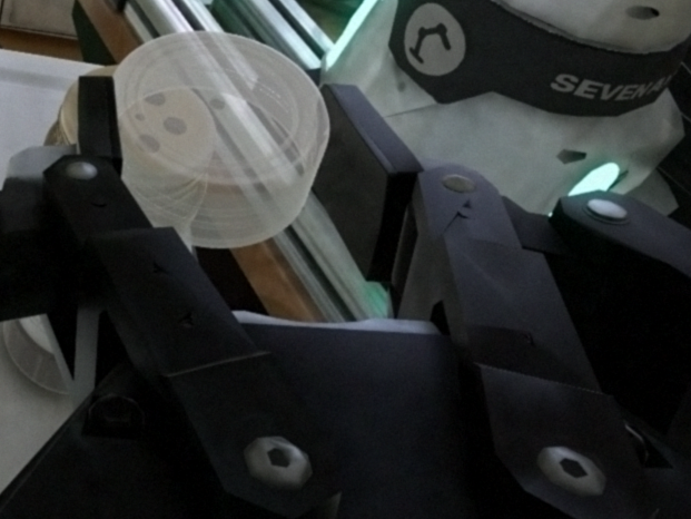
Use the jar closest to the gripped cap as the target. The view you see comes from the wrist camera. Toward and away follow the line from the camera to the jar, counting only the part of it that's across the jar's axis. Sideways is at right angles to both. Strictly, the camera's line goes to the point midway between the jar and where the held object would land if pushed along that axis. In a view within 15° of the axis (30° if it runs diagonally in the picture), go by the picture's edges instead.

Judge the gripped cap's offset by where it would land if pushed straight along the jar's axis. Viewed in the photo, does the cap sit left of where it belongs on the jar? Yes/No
No

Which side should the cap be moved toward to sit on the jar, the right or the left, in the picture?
left

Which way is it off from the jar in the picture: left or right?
Right

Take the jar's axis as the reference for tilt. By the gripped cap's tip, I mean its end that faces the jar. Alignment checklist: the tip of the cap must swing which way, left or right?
left

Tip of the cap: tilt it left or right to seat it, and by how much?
Left by 6.4°

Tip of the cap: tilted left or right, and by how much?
Right by 6.4°

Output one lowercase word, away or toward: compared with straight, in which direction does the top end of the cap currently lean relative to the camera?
toward

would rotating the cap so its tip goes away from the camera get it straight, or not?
no

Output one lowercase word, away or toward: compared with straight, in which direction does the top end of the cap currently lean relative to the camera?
toward

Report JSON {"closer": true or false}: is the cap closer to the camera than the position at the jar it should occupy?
{"closer": true}
